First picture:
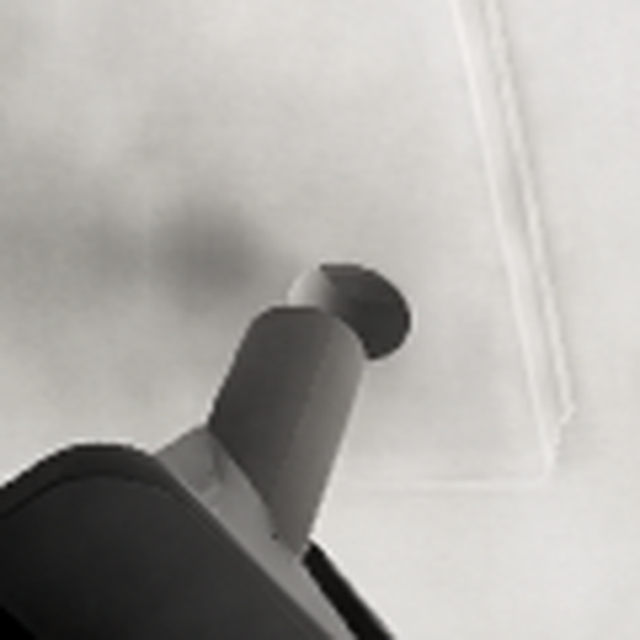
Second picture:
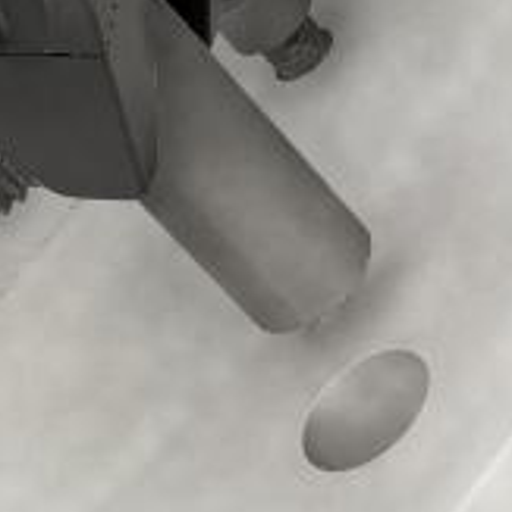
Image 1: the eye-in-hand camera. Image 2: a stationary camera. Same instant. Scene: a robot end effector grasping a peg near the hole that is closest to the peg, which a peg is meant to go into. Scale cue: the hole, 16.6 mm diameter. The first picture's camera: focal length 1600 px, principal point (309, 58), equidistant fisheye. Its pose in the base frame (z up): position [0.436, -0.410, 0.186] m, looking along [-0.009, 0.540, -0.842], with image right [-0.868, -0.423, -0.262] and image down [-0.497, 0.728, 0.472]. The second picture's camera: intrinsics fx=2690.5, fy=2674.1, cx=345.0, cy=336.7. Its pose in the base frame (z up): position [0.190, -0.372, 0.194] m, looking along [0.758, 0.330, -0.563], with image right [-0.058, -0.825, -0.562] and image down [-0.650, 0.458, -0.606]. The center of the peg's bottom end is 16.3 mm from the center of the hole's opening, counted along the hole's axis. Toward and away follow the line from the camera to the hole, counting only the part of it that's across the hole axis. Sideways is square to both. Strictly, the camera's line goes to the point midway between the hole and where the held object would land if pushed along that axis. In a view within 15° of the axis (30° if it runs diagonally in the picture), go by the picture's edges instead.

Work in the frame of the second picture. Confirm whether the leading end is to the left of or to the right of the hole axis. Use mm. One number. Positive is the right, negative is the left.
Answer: +5.7
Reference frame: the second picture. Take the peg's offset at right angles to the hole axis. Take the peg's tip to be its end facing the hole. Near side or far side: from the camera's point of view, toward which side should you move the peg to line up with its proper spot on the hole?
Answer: Near side
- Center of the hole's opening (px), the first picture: (349, 313)
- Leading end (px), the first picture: (305, 352)
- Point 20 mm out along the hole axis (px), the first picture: (310, 407)
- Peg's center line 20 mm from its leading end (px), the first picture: (264, 457)
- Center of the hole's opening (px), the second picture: (364, 408)
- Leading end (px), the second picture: (312, 277)
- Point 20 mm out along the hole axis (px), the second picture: (260, 298)
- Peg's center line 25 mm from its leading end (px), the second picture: (177, 130)
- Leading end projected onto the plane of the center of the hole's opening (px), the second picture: (394, 366)
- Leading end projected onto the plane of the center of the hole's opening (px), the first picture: (337, 278)
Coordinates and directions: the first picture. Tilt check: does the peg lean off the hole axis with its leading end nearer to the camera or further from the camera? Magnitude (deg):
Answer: 0°
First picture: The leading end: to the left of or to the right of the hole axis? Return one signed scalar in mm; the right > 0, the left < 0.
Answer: -3.3
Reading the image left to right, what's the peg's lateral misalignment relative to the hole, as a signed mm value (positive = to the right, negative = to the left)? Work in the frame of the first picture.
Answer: -3.3 mm
